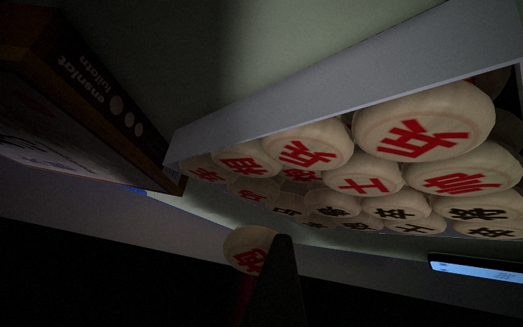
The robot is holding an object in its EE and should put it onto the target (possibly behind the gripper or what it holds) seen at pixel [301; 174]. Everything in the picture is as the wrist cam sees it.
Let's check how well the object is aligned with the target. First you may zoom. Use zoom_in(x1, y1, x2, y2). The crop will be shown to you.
zoom_in(160, 110, 370, 320)
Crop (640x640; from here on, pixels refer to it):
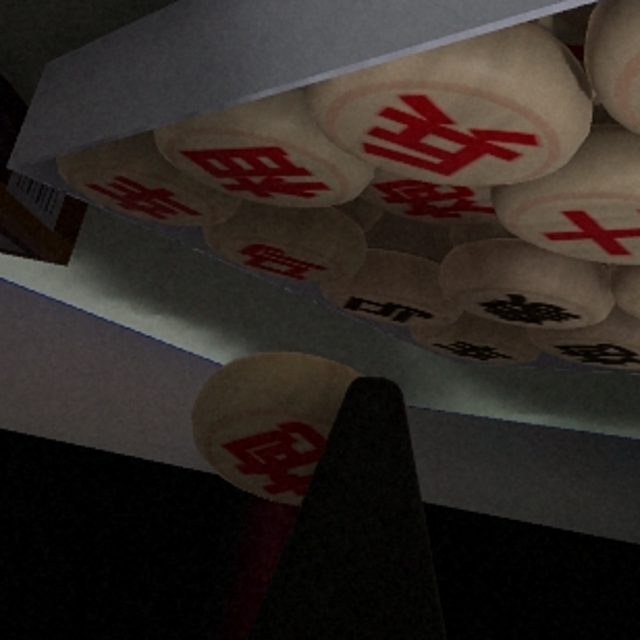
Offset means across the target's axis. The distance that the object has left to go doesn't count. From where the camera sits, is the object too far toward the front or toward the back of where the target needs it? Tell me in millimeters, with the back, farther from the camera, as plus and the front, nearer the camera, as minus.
+2 mm
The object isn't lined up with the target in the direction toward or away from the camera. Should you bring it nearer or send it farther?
Nearer
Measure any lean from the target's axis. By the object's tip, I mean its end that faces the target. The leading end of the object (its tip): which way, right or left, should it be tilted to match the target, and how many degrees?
Right, 2°
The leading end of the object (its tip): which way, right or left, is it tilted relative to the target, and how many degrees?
Left, 2°
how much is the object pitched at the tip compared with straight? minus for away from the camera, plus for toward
-27°
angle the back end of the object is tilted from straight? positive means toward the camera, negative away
+27°
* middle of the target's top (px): (431, 198)
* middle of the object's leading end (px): (302, 405)
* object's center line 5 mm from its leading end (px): (295, 439)
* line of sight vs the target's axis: 69 degrees
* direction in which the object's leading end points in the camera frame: [0.17, -0.63, 0.76]
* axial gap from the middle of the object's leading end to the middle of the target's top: 31 mm
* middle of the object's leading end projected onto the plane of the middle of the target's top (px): (347, 187)
